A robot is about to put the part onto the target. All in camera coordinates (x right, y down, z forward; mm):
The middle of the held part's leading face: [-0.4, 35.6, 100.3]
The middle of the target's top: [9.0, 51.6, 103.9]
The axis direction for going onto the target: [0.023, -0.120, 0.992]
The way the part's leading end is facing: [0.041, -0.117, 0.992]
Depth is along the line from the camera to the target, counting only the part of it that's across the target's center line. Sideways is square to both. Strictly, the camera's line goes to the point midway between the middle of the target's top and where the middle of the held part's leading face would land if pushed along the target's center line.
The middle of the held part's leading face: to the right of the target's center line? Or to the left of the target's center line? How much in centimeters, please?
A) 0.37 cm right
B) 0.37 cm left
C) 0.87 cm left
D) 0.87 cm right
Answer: C
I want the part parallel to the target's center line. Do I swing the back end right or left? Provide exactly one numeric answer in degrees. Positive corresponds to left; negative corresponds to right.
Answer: -1
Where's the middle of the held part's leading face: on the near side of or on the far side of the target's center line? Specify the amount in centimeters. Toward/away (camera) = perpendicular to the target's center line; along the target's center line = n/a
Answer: 1.68 cm to the near side
